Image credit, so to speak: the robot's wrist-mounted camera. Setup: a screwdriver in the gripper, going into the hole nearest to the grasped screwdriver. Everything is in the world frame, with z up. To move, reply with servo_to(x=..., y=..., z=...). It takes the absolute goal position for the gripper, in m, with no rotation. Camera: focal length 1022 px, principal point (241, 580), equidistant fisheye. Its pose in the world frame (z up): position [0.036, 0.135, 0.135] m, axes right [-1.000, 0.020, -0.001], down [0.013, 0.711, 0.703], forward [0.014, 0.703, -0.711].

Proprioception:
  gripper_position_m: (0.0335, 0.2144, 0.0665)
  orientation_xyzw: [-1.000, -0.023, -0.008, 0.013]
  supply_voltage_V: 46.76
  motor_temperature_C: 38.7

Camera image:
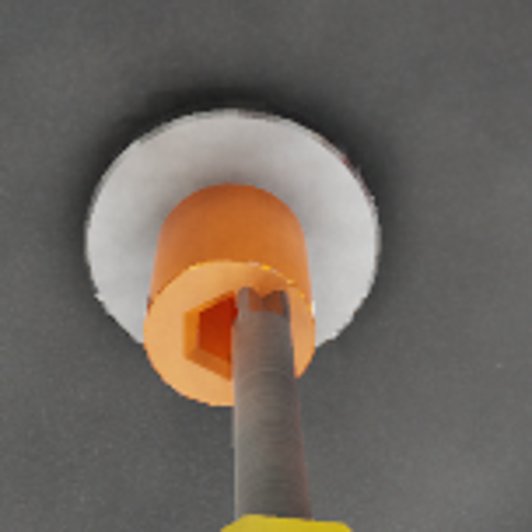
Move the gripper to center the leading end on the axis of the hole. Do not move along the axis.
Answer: servo_to(x=0.0385, y=0.2205, z=0.0665)
